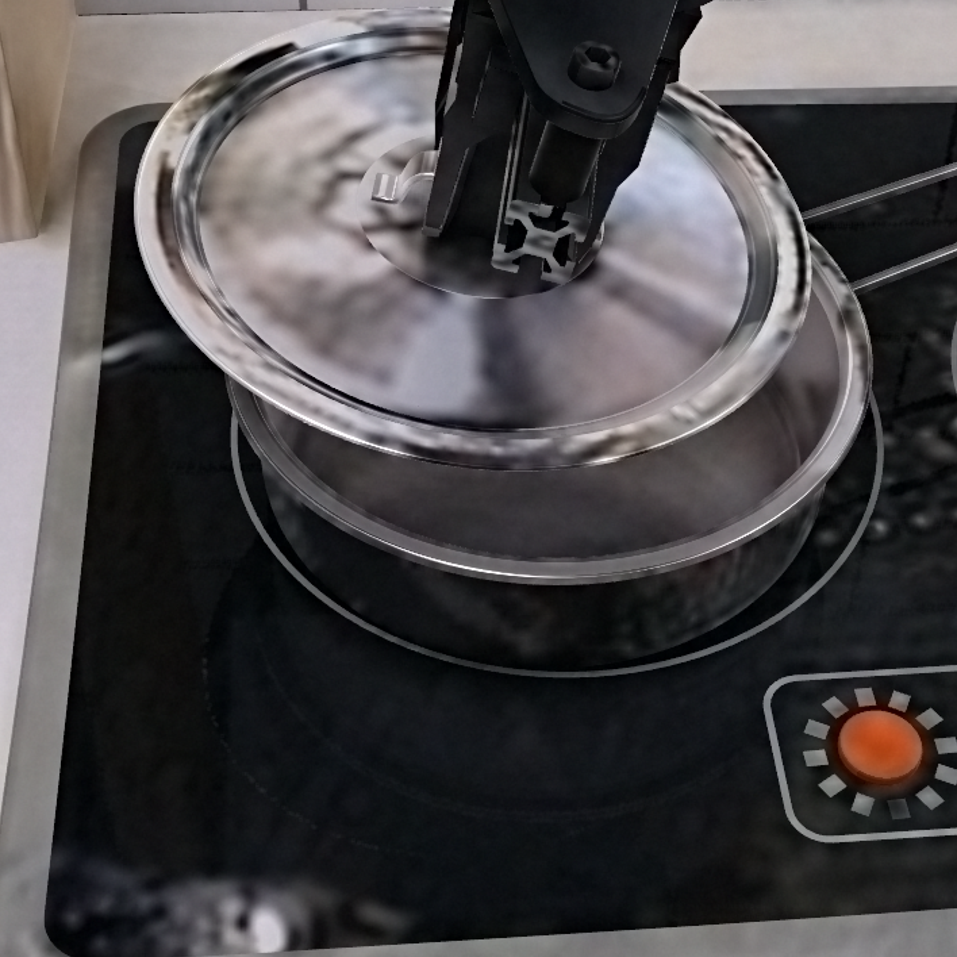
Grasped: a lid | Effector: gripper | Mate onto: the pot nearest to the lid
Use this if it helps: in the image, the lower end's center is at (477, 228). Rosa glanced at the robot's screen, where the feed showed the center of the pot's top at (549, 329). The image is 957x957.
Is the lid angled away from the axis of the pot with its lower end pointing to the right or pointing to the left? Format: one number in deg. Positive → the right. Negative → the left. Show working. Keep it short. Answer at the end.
Lower end at (477, 228)
10 mm back along its center line: (486, 177)
If it were straight, that would be at (477, 174)
The difference has a component of 8.6 px to the right
At about 6.9 px/mm, that's 8.6 / 6.9 = 1.2 mm
Its upper end leans asin(1.2 / 10) = 7° that way, so its lower end points to the left
=> -7

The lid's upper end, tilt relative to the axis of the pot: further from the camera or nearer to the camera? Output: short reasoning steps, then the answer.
If it were straight, the lid would be seen about 50° from end-on
It's seen about 49° from end-on
Its upper end leans 50 - 49 = 1° nearer to the camera, so its lower end points further from the camera
=> Nearer

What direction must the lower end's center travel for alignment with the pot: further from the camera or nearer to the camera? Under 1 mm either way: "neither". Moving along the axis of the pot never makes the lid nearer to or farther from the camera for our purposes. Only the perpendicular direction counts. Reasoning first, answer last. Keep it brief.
Lower end at (477, 228), pot at (549, 329)
Gap along the axis ≈ 15.3 mm
Pushed straight on, it lands at (477, 304)
Its miss has a component of 23.3 px further from the camera
Scale that way ≈ 4.38 px/mm
Offset = 23.3 / 4.38 = 5.3 mm
=> Nearer
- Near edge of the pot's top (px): (549, 580)
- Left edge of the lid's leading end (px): (184, 193)
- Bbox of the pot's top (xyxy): [220, 133, 874, 577]
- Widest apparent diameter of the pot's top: 655 px
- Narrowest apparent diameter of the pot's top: 443 px
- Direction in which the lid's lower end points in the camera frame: [-0.17, 0.68, 0.71]
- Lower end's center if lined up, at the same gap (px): (552, 253)
